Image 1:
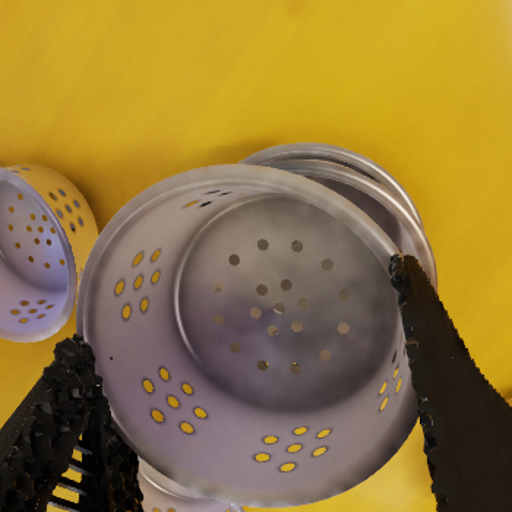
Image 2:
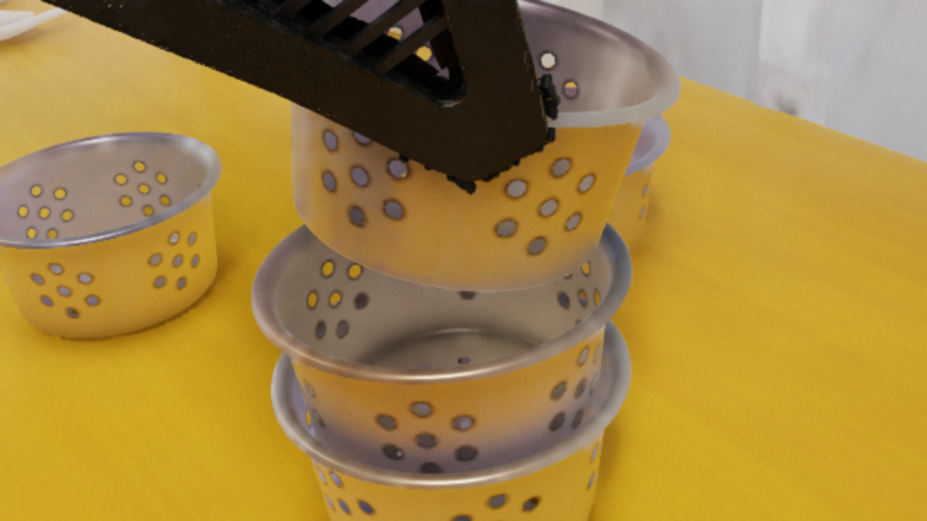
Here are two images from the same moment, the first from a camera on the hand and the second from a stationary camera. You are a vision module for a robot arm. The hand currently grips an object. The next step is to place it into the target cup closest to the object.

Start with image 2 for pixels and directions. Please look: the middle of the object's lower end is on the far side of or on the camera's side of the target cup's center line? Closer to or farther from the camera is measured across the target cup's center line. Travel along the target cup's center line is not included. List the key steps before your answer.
Image 2: leading end at (445, 216), target cup at (439, 264)
Image 1: leading end at (279, 307), target cup at (299, 295)
Let g be the gap along the axis, d the offset away from image 2's camera, and s the offset to the right in image 2
s ≈ 2.0 mm
In image 2 it looks 9.3 mm out along the axis: 0.86 g + 0.51 d = 9.3
In image 1 it looks -4.1 mm across the axis (right is positive): -0.83 d - 0.56 s = -4.1
Solving: g = 8.7 mm, d = 3.6 mm
Final answer: Far side
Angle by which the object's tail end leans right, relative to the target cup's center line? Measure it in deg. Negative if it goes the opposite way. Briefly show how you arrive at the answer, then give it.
Leading end at (445, 216)
10 mm back along its center line: (453, 170)
If it were straight, that would be at (441, 170)
The difference has a component of 12.1 px right
At about 5.25 px/mm, that's 12.1 / 5.25 = 2.3 mm
Its tail end leans asin(2.3 / 10) = 13° that way, so its leading end points left
Final answer: 13
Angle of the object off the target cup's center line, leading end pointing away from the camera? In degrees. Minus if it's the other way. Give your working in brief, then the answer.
Leading end at (445, 216)
10 mm back along its center line: (453, 170)
If it were straight, that would be at (441, 170)
The difference has a component of 0.3 px away from the camera
At about 2.24 px/mm, that's 0.3 / 2.24 = 0.1 mm
Its tail end leans asin(0.1 / 10) = 1° that way, so its leading end points towards the camera
Final answer: -1
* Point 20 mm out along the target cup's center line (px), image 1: (290, 332)
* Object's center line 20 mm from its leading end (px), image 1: (258, 331)
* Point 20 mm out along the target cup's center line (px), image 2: (431, 172)
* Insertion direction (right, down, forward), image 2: [0.07, 0.86, 0.50]
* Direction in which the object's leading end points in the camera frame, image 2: [-0.16, 0.86, 0.47]
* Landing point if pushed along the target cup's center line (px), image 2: (449, 254)
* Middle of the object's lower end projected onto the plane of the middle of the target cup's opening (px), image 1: (284, 292)
